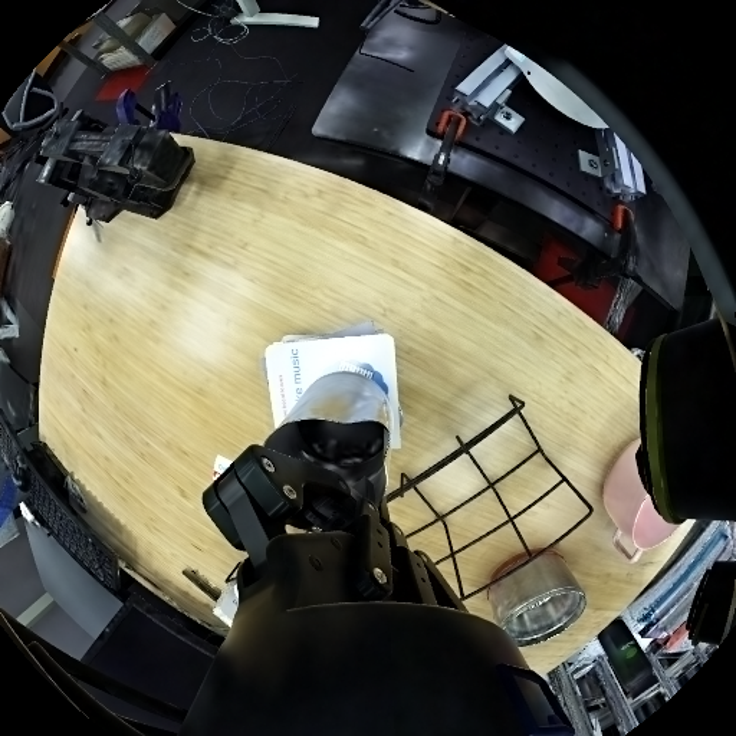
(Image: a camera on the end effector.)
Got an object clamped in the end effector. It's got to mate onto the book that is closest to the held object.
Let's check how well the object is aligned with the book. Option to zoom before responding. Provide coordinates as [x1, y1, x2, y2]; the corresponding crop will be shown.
[230, 300, 510, 580]
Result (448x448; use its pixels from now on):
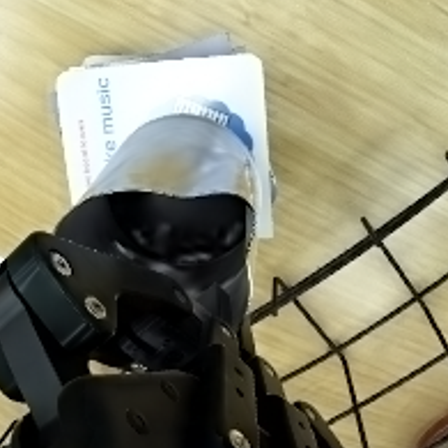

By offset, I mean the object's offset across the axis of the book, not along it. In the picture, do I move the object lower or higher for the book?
Move it higher in the picture.

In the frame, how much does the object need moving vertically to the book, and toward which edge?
16 mm, toward the top edge

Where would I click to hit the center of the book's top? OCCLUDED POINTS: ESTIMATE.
(162, 156)

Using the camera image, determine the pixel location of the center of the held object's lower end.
(182, 192)

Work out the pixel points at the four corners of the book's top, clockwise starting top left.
(53, 71), (261, 52), (274, 238), (78, 245)

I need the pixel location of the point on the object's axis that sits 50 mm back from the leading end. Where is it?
(163, 235)

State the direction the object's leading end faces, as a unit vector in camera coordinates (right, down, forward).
[0.07, -0.17, 0.98]

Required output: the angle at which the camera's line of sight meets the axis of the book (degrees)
18°

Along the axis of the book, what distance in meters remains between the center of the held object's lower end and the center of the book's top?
Can't tell exactly from this far: roughly 0.000 to 0.012 m. A closer look would help.

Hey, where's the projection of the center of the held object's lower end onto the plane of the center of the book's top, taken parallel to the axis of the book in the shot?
(183, 190)

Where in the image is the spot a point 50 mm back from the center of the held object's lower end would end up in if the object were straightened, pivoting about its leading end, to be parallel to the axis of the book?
(162, 232)
